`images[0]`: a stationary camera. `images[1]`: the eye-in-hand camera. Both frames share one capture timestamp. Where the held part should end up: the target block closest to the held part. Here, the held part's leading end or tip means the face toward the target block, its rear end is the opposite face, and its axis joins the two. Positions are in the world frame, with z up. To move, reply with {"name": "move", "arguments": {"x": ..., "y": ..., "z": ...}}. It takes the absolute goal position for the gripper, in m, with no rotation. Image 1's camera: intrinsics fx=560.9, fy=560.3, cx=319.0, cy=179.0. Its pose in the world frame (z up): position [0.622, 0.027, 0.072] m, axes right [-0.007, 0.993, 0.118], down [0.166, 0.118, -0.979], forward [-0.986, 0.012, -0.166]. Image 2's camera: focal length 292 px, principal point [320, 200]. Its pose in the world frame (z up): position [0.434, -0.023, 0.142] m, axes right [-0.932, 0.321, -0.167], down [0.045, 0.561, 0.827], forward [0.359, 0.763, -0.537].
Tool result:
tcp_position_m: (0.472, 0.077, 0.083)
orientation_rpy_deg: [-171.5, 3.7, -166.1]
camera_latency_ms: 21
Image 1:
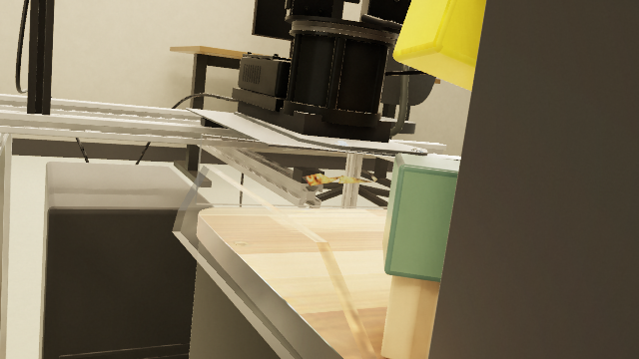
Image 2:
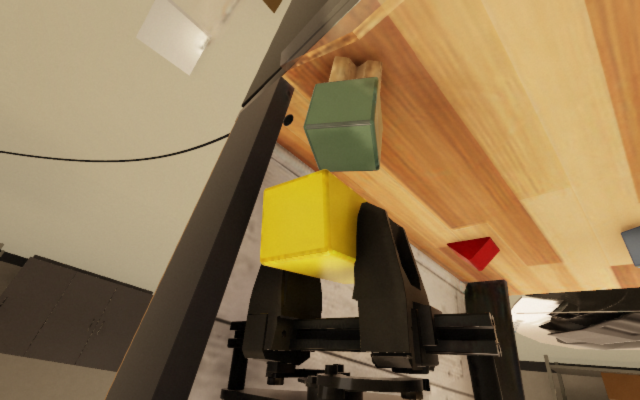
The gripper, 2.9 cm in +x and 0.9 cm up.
{"name": "move", "arguments": {"x": 0.501, "y": 0.077, "z": 0.092}}
